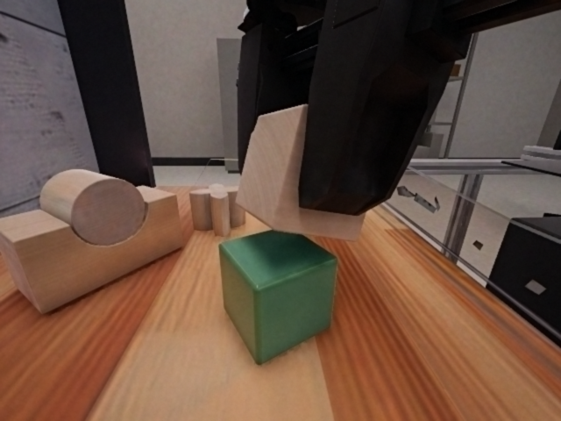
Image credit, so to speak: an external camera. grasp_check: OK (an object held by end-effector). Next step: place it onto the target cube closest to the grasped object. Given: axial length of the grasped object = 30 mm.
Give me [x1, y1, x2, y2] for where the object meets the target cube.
[120, 100, 410, 390]
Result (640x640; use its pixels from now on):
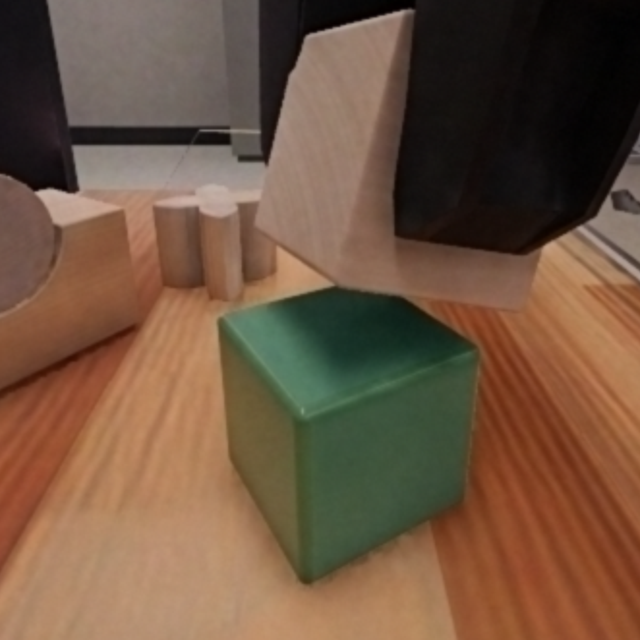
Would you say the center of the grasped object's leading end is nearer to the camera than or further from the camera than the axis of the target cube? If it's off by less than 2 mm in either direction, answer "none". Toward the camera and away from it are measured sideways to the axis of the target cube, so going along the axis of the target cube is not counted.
none
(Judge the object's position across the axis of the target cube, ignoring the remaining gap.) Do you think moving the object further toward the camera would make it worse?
No
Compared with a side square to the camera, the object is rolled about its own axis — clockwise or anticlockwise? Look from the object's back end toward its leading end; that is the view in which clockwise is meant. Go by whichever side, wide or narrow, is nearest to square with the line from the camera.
anticlockwise
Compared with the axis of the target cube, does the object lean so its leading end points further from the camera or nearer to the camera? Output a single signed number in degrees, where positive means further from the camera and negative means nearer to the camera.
-14
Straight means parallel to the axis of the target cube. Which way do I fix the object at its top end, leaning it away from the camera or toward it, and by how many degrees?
Toward the camera, 14°
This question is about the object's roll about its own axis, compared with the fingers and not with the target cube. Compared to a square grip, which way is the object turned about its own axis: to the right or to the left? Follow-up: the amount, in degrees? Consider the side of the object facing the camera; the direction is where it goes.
7° left
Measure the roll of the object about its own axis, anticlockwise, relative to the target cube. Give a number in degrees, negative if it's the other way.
-6
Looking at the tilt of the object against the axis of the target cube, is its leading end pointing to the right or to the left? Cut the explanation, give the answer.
left
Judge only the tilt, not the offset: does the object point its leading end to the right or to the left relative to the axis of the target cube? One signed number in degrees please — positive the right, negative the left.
-14
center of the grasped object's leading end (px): [378, 269]
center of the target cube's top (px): [342, 328]
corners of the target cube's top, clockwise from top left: [213, 312], [371, 273], [486, 346], [296, 417]
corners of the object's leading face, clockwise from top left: [251, 230], [405, 259], [524, 315], [332, 287]
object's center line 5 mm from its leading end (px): [387, 236]
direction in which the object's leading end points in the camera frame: [-0.25, 0.96, 0.12]
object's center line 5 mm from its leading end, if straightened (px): [379, 237]
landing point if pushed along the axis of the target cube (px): [376, 324]
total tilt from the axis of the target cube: 20°
